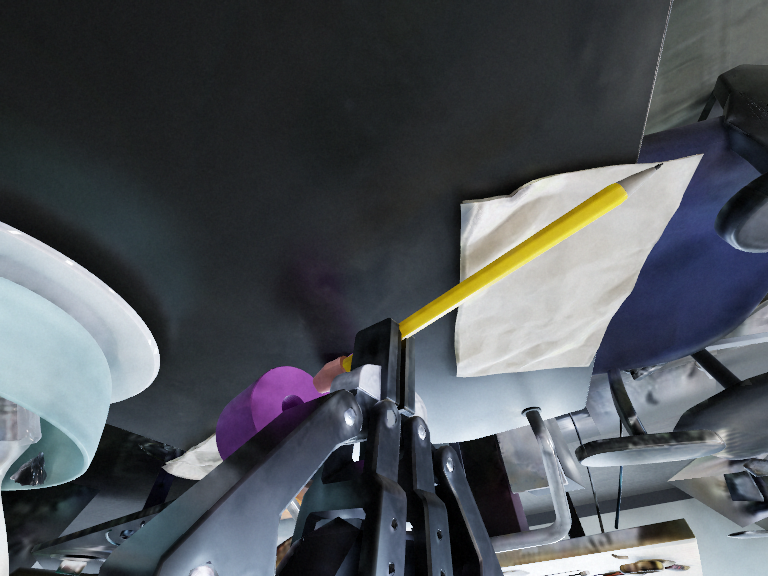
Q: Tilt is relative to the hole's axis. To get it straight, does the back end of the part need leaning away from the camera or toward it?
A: Toward the camera

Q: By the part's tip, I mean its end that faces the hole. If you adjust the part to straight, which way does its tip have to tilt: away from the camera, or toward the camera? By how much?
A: Away from the camera, 7 degrees

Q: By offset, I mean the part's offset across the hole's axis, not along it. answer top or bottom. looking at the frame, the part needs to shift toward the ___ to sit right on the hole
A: bottom

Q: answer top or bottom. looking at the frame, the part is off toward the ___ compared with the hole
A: top

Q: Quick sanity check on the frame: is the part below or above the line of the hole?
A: Above
